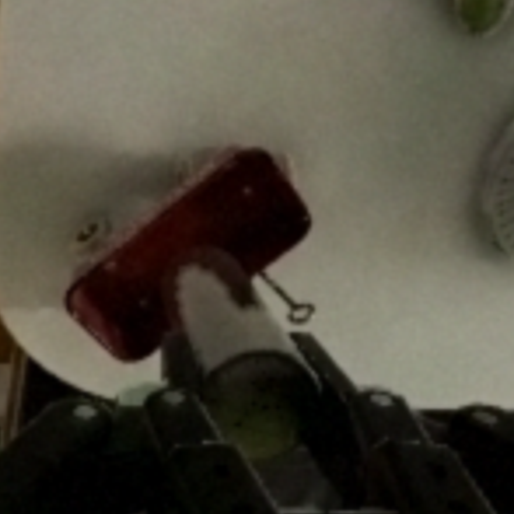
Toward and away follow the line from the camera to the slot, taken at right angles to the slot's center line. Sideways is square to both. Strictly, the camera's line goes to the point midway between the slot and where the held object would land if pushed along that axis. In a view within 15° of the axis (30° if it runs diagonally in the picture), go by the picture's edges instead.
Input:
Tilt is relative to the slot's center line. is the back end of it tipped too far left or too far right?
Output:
left
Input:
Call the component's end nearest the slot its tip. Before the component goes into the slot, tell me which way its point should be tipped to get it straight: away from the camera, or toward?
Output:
Toward
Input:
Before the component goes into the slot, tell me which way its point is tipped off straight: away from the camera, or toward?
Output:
Away
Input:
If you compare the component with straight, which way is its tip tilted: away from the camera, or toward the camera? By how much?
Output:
Away from the camera, 11 degrees
